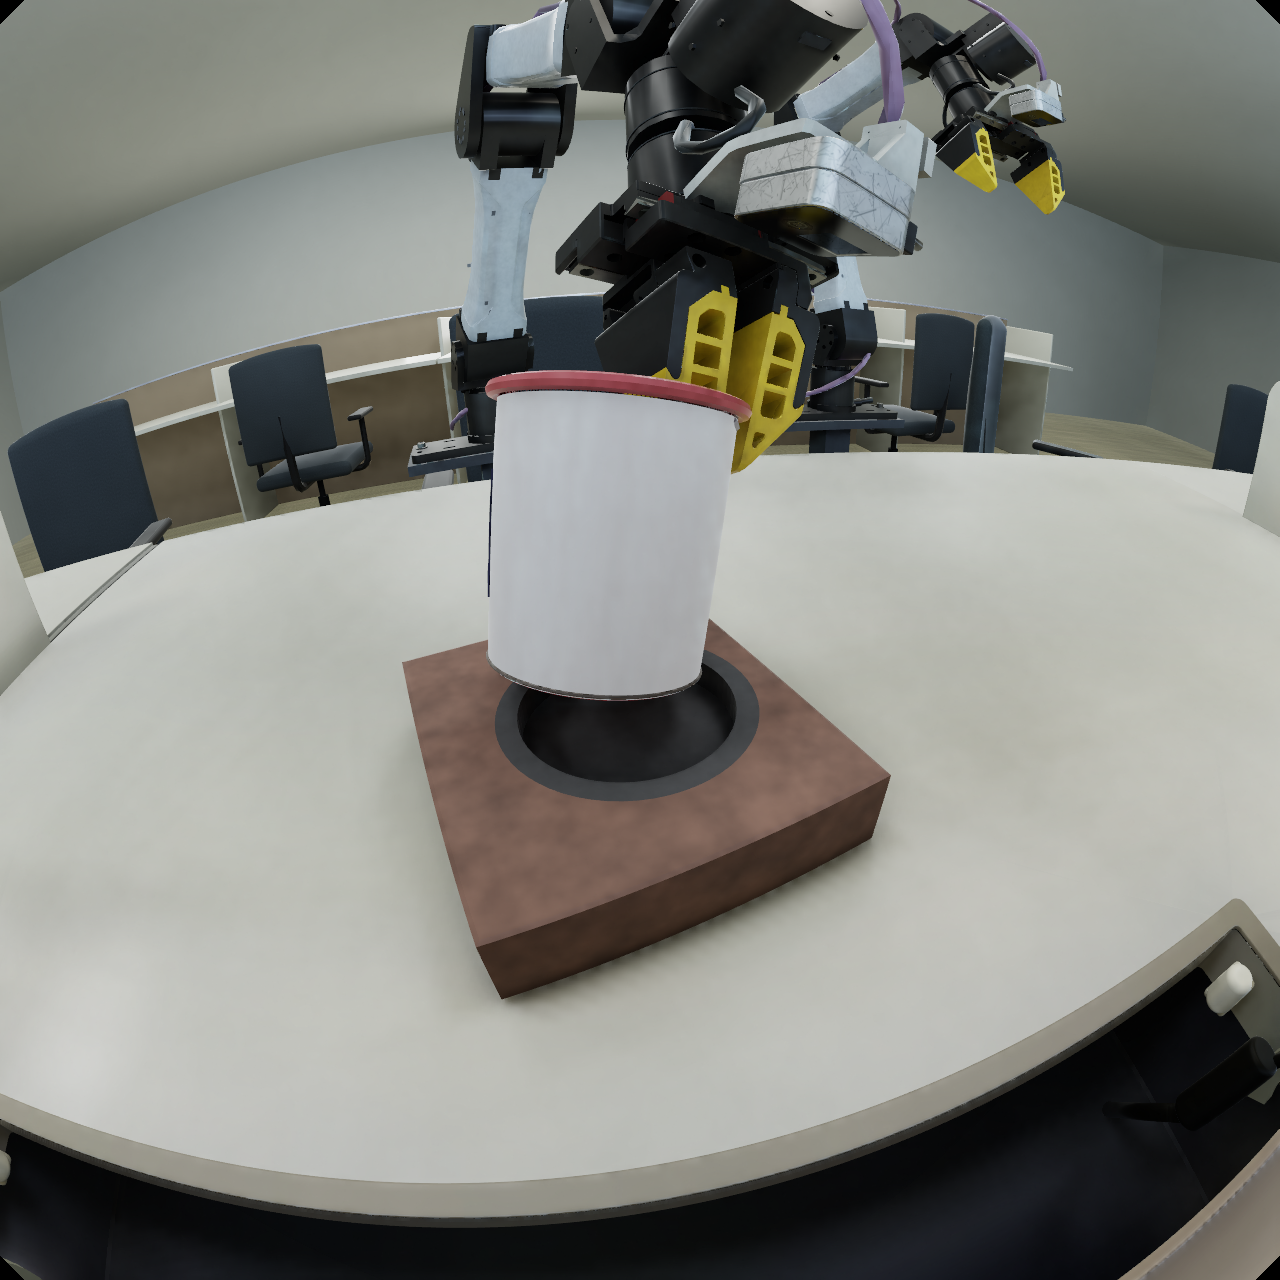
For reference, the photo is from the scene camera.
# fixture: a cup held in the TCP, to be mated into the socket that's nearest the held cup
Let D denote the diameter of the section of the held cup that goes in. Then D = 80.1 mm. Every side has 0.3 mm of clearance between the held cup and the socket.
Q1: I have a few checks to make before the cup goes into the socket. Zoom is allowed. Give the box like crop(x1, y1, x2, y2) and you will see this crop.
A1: crop(230, 290, 890, 950)
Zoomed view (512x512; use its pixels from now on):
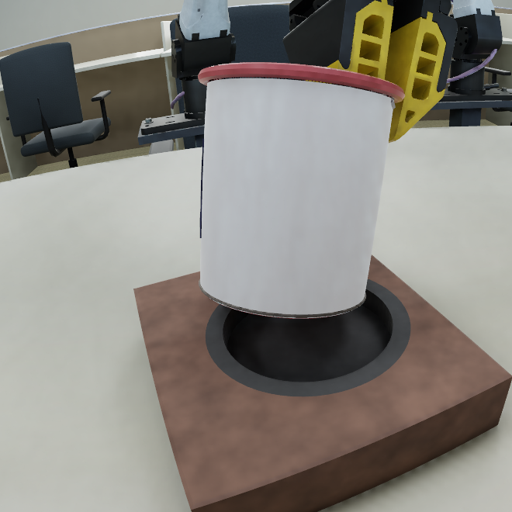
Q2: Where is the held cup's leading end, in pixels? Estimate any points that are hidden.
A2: [282, 289]
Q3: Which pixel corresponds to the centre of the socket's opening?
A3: [307, 322]
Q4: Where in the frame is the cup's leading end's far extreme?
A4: [279, 267]
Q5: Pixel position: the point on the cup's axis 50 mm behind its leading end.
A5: [291, 185]
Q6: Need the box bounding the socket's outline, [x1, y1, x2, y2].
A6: [222, 277, 392, 381]
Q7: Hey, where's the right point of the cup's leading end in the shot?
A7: [364, 295]
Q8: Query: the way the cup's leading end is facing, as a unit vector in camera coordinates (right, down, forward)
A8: [-0.10, 0.96, 0.27]
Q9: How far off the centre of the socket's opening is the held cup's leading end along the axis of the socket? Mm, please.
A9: 12 mm
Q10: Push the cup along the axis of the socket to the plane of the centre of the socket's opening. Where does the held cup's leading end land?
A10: [284, 310]
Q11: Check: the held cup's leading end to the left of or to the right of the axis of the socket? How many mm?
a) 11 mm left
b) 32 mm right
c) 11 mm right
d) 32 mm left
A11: a
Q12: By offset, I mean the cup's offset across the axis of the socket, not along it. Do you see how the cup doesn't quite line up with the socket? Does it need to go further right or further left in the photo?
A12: It needs to go further right.
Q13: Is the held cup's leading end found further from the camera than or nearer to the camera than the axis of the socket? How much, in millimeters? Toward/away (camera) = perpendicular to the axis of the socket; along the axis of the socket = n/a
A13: Further, 11 mm
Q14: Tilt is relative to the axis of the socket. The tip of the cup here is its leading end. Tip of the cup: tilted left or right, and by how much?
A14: Left by 9°
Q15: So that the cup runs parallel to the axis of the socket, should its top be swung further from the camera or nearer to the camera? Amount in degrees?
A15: Nearer, 15 degrees
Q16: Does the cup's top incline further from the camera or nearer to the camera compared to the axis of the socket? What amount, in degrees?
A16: Further, 15 degrees
